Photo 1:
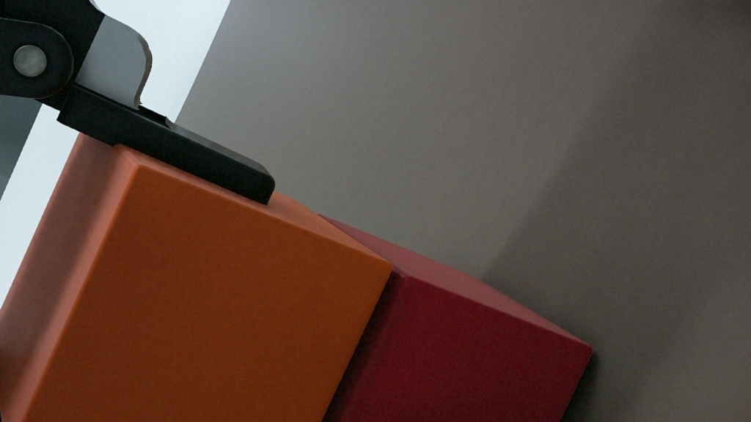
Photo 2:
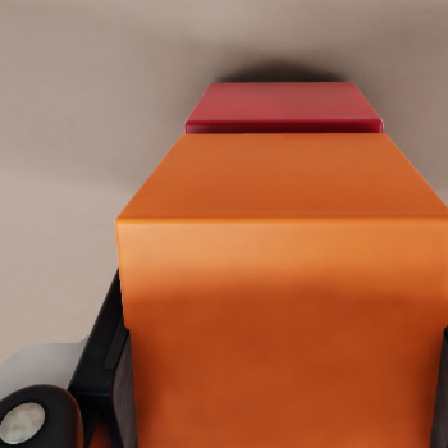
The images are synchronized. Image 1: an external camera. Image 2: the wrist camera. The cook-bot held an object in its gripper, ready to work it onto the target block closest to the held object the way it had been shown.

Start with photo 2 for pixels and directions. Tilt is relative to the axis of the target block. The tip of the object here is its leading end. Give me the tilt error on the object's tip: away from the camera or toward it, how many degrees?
Away from the camera, 3°

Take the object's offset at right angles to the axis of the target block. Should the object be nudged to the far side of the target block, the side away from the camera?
No
